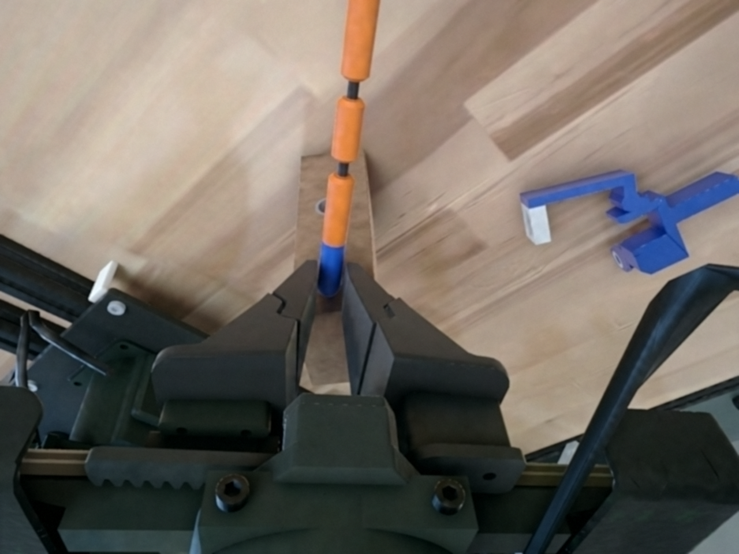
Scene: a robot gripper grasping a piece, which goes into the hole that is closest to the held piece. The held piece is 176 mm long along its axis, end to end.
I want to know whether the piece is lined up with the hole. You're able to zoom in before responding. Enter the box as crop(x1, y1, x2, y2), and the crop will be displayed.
crop(270, 220, 380, 330)
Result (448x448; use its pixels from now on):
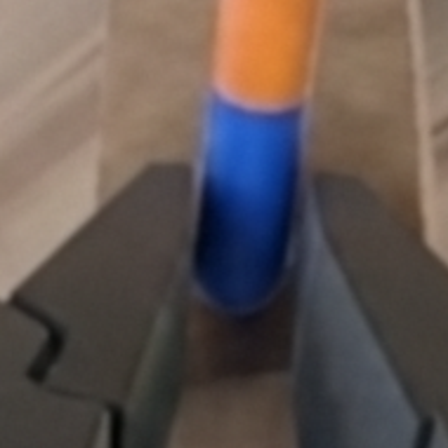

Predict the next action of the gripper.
Swing the piece's back end 15 degrees left and 6 degrees closer to the camera, pivoting on its leading end. Shift the piece 1.6 mm right and 6.8 mm farther from the camera. Then push it straight in.

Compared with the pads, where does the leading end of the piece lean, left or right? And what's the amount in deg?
0 degrees

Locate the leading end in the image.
(234, 302)

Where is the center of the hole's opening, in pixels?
(241, 254)

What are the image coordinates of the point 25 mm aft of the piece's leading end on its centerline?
(263, 71)

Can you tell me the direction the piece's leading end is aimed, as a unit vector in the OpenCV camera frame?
[-0.14, 0.78, 0.61]

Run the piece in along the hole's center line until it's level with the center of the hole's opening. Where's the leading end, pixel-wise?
(236, 311)
